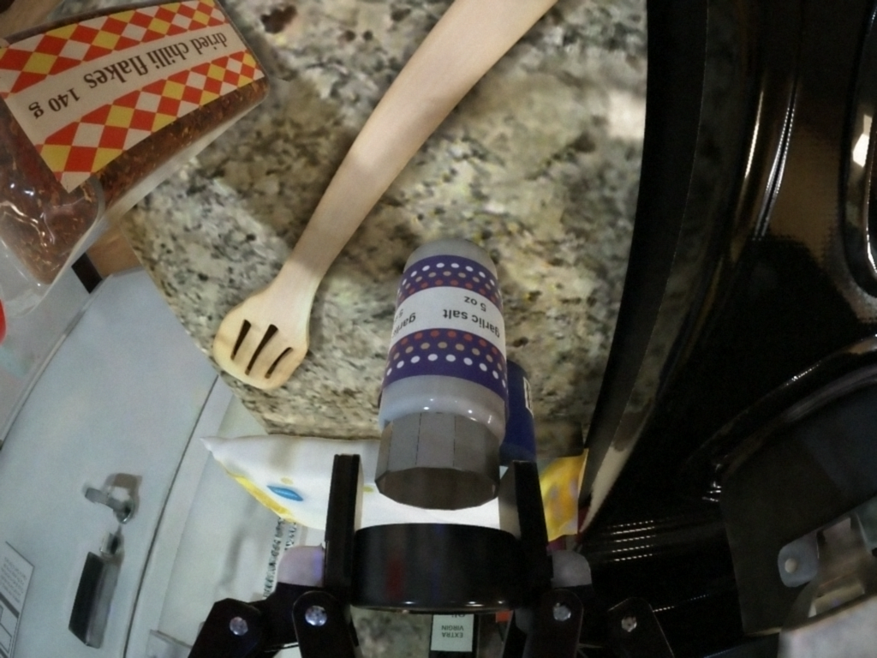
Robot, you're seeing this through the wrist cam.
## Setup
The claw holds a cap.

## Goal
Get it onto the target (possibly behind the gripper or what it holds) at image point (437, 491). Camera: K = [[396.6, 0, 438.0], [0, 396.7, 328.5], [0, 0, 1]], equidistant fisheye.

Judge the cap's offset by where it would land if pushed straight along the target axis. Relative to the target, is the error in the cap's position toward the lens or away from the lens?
Toward the lens
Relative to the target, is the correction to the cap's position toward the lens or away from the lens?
Away from the lens
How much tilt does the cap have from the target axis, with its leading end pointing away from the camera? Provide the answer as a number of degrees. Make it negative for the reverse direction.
-1.4
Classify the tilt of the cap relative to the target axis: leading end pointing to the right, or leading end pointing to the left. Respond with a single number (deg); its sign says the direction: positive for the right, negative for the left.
-4.7
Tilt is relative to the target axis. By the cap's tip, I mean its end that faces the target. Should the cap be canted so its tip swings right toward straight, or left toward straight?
Right
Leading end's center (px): (433, 539)
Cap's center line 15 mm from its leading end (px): (434, 591)
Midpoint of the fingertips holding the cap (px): (434, 466)
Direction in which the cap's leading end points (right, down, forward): [-0.02, -0.73, 0.68]
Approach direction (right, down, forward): [0.06, -0.71, 0.70]
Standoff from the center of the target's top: 17.7 mm
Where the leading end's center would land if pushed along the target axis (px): (437, 482)
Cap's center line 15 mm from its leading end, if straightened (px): (429, 590)
